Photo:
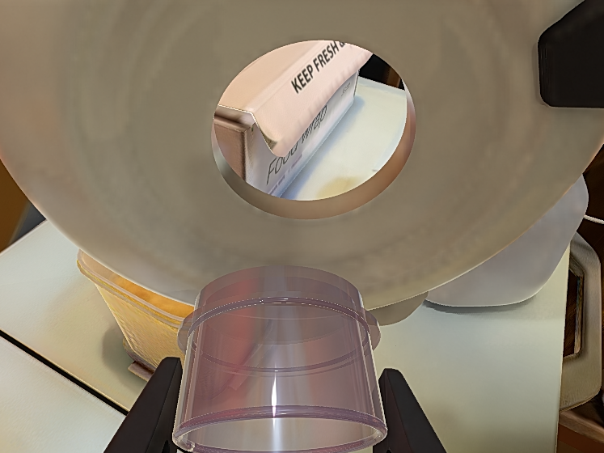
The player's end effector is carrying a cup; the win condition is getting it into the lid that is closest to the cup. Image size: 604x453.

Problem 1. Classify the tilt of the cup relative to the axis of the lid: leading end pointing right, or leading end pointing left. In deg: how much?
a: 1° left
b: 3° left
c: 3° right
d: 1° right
c
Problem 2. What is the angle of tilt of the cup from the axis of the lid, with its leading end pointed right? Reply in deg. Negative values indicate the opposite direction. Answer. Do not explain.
+3
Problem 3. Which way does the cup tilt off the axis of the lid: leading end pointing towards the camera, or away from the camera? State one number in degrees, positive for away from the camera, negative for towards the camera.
-9
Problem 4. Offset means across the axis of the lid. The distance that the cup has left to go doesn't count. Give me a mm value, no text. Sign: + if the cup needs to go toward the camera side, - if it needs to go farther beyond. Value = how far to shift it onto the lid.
33
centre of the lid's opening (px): x=317, y=161
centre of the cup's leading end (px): x=279, y=309
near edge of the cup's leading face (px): x=270, y=265
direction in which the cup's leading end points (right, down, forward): [-0.03, -0.80, 0.60]
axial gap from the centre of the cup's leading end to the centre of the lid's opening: 13 mm
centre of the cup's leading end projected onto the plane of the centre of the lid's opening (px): x=277, y=268
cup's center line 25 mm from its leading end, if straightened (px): x=284, y=412
